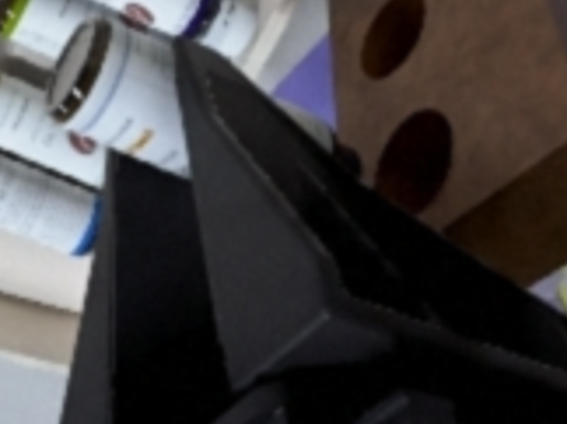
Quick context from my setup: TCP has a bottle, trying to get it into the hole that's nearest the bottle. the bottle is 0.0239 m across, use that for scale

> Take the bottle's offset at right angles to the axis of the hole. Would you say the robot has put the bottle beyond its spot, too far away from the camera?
Yes
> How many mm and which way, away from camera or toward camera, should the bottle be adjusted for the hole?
3.1 mm toward the camera.
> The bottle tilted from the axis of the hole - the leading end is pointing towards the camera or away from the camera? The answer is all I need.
away
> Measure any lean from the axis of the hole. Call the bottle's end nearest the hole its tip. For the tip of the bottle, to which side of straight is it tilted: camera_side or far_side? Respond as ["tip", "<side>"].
["tip", "far_side"]
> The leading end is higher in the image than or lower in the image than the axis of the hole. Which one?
lower
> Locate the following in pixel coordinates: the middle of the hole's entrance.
x=412, y=163
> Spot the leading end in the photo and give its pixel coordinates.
x=337, y=183
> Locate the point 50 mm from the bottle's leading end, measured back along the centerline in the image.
x=152, y=101
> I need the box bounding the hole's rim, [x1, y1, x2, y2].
[374, 109, 453, 221]
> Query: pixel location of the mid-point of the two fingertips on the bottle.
x=168, y=84
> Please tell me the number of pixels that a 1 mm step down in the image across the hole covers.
4.3
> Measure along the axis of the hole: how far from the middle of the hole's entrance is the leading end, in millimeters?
14.2 mm
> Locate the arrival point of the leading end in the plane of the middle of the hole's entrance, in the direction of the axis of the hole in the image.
x=385, y=206
